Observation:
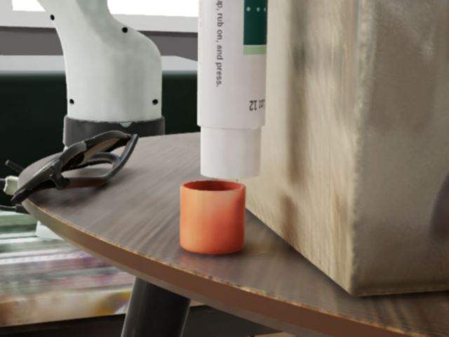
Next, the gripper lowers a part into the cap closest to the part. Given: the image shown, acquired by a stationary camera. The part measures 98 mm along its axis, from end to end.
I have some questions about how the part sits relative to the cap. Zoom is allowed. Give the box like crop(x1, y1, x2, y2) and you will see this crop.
crop(40, 0, 320, 280)
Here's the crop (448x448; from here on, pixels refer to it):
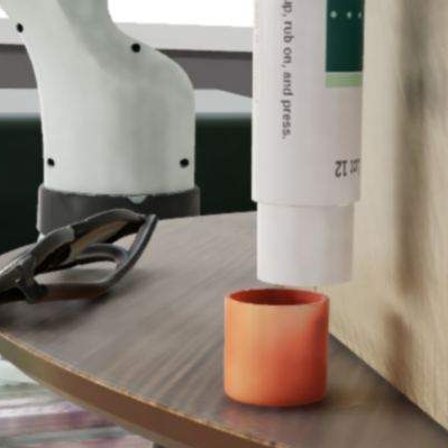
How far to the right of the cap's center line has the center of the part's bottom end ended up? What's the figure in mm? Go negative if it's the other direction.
6.8
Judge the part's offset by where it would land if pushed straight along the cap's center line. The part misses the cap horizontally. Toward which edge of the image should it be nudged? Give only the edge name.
left
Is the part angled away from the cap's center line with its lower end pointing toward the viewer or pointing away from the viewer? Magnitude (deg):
Away, 1°
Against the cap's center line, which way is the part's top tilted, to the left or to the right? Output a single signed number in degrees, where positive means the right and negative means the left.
0
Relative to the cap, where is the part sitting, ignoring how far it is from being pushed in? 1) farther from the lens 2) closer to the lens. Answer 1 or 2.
2
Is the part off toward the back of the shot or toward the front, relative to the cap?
Toward the front
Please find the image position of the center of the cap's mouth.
(277, 297)
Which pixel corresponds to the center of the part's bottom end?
(304, 277)
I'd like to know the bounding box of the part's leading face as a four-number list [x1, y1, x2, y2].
[257, 269, 352, 286]
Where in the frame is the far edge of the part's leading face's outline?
(304, 269)
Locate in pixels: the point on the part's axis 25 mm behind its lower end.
(306, 175)
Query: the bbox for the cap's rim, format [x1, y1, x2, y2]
[229, 289, 325, 305]
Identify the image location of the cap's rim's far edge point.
(277, 288)
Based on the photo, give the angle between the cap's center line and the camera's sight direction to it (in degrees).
80°
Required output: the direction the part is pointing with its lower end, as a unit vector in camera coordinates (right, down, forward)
[-0.01, 0.98, 0.17]
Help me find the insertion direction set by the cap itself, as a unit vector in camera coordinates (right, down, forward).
[-0.02, 0.99, 0.15]
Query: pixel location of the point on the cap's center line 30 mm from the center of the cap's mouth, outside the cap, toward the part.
(279, 177)
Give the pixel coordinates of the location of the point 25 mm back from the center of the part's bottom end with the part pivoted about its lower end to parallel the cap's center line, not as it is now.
(306, 175)
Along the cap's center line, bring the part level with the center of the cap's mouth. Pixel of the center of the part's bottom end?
(304, 302)
